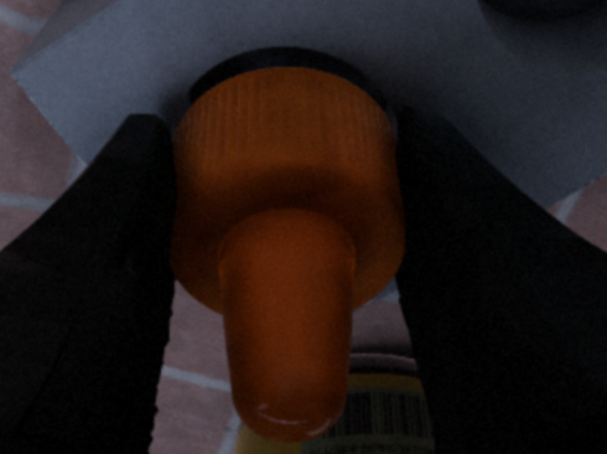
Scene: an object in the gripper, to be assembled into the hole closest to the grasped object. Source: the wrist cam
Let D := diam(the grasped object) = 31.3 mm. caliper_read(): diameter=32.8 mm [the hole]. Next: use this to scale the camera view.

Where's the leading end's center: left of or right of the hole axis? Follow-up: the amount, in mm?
0.0 mm

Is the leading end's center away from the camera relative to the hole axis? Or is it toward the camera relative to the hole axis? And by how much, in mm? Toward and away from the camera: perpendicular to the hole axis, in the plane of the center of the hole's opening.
toward, 0.2 mm

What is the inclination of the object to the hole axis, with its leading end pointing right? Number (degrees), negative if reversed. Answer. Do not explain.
-4

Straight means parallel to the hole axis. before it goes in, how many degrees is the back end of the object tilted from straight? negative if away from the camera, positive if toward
-7°

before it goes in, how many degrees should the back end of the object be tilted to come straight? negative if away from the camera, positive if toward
+7°

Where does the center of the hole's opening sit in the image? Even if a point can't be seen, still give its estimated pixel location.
[284, 150]

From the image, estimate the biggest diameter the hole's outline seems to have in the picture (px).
229 px

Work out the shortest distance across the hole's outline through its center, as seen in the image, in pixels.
193 px

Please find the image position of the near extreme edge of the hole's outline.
[291, 46]

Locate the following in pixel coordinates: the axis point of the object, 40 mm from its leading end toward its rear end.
[293, 387]

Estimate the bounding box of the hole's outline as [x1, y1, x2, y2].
[171, 46, 399, 241]

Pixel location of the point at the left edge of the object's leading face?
[172, 153]

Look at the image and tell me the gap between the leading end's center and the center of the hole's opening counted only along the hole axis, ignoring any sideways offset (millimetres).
2.3 mm

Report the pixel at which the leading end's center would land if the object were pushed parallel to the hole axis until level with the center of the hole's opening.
[284, 149]

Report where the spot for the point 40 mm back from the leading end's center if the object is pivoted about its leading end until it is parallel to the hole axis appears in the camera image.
[270, 355]
